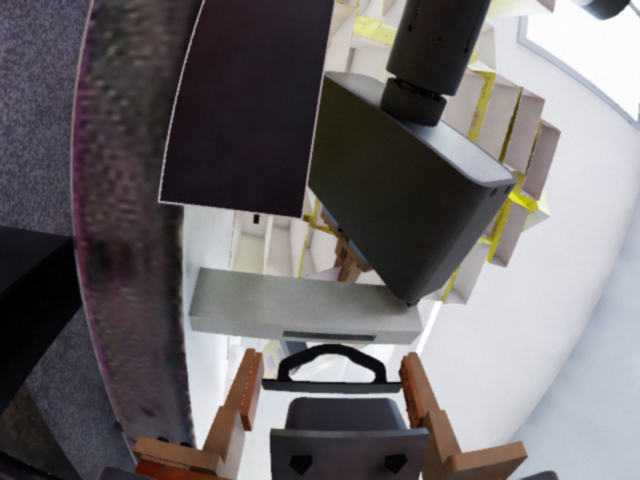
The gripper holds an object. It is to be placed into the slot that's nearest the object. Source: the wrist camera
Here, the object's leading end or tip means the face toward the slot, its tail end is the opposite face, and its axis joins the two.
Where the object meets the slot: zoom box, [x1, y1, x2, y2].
[220, 250, 420, 450]
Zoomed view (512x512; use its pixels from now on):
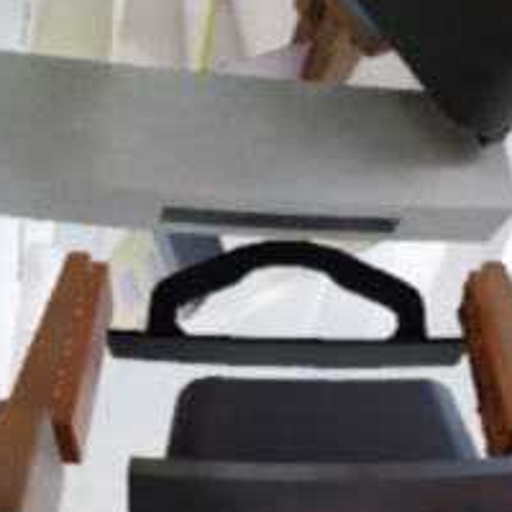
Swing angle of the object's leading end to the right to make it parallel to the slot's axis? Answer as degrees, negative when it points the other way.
-4
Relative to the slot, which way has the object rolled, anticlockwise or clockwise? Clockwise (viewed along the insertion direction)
Anticlockwise
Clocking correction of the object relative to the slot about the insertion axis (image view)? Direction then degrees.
CW 11 deg
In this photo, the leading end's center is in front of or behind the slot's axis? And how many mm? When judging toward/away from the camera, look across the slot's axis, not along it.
23.8 mm in front
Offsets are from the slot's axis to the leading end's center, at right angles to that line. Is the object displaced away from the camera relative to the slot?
No
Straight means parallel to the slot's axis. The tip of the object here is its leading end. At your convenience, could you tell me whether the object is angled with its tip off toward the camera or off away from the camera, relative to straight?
Away
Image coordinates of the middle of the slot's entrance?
(283, 221)
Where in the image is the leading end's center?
(288, 242)
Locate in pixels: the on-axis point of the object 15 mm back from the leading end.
(287, 309)
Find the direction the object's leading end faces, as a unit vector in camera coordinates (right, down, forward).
[0.03, -0.60, 0.80]
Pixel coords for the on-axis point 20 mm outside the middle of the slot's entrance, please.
(290, 301)
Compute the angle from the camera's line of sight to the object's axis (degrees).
56
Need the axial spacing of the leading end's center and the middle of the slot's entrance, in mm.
17.3
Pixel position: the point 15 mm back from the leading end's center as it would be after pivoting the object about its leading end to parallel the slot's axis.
(294, 313)
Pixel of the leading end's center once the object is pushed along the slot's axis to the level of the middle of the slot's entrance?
(282, 167)
